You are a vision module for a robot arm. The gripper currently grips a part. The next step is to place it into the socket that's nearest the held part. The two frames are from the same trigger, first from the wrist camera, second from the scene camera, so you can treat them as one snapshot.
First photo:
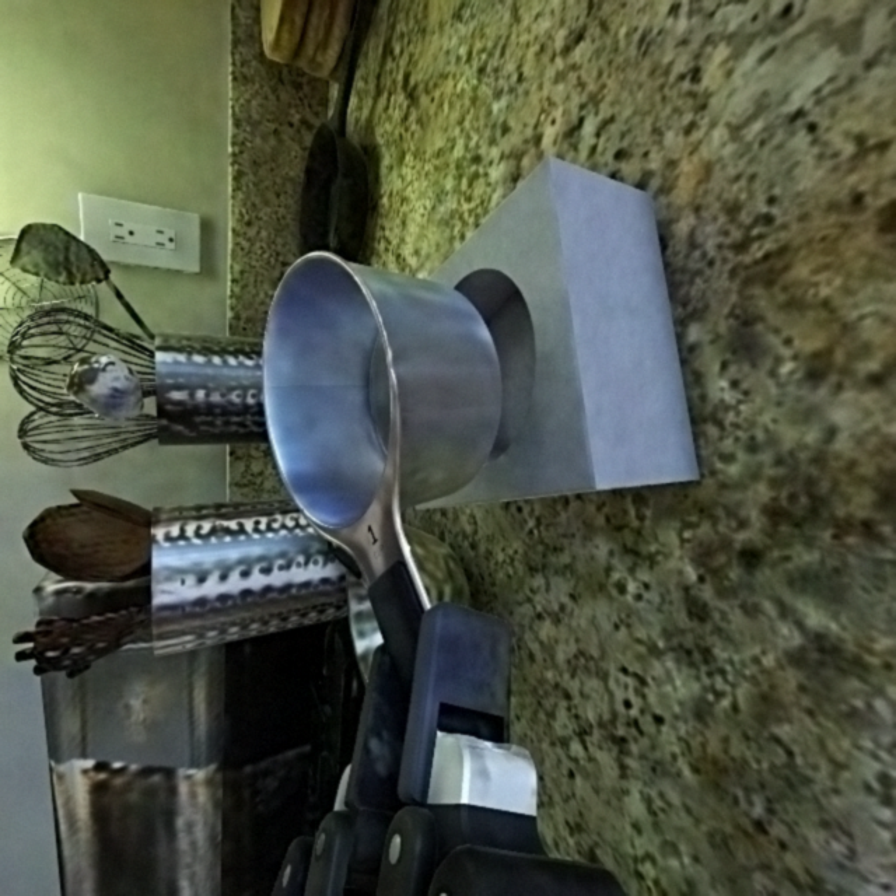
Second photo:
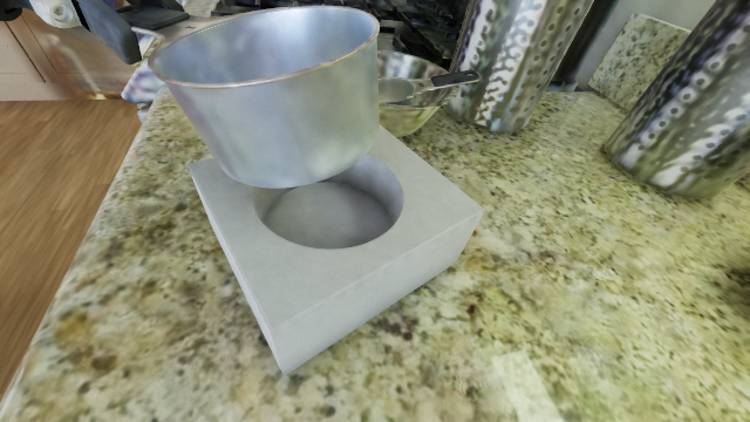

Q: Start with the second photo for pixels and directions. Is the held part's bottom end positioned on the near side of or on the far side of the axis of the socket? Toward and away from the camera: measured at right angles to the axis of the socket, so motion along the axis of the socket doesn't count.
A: far side

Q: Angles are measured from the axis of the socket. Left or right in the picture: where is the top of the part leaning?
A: Left

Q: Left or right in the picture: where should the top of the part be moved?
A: Right

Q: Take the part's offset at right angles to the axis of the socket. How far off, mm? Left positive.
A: 15 mm

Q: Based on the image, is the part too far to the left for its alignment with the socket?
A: Yes
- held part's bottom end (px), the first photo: (426, 392)
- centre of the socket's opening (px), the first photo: (471, 370)
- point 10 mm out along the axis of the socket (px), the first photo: (451, 369)
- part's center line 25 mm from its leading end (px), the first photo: (370, 395)
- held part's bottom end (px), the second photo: (300, 137)
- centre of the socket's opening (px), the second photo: (330, 189)
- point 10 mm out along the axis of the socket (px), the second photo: (331, 175)
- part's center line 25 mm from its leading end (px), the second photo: (285, 88)
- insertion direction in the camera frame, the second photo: [-0.13, 0.69, 0.71]
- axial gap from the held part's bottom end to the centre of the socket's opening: 0.029 m
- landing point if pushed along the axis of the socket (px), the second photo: (303, 180)
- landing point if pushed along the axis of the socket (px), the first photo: (488, 395)
